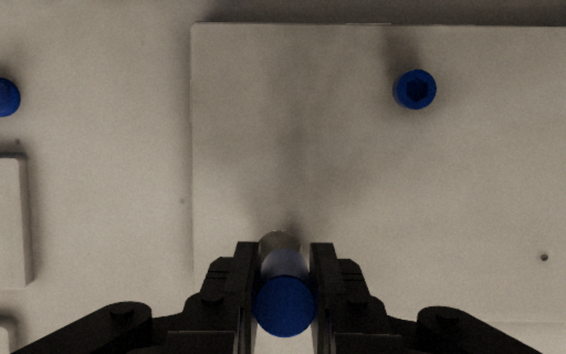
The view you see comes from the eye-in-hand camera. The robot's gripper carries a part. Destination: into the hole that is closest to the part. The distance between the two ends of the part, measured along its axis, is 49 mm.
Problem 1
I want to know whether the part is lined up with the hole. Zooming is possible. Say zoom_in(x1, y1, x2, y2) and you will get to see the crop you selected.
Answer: zoom_in(220, 174, 400, 354)
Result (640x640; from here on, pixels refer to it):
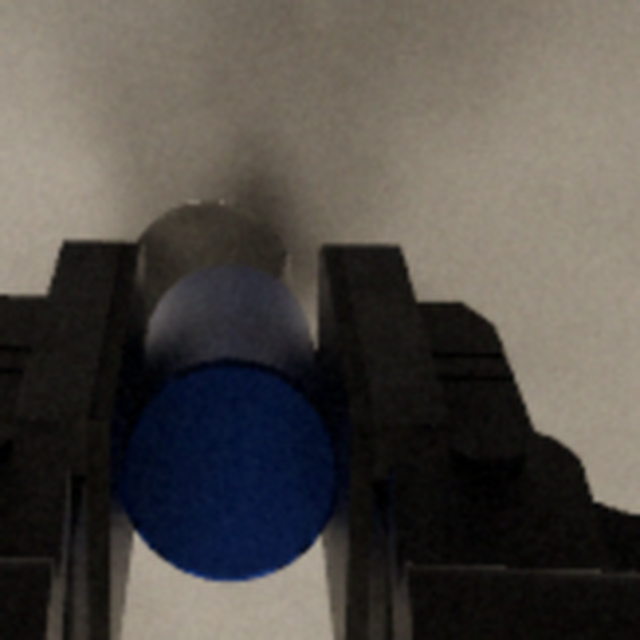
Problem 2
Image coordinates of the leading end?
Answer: (229, 344)
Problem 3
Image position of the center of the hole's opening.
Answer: (208, 282)
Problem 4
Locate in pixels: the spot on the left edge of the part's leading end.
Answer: (146, 342)
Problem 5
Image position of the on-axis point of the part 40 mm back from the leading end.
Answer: (229, 442)
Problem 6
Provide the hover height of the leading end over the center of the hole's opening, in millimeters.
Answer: 7.8 mm
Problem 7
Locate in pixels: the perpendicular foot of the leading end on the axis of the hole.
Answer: (207, 304)
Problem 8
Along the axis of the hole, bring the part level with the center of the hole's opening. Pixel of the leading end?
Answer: (229, 320)
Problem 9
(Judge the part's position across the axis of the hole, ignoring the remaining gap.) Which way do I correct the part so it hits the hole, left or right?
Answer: left
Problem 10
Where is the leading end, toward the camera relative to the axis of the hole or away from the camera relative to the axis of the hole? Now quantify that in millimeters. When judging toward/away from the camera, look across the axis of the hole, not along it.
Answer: Away, 4.0 mm
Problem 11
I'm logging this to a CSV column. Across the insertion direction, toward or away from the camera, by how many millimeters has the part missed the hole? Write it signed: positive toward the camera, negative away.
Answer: -4.0
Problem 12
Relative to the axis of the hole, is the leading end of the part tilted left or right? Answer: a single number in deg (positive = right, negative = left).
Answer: 0
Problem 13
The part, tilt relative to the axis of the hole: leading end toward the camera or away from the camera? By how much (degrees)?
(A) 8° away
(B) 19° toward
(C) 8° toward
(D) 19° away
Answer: A
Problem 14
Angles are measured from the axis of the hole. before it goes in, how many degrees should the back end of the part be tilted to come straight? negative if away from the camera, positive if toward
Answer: -8°
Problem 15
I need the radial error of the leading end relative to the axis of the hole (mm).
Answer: 4.6 mm
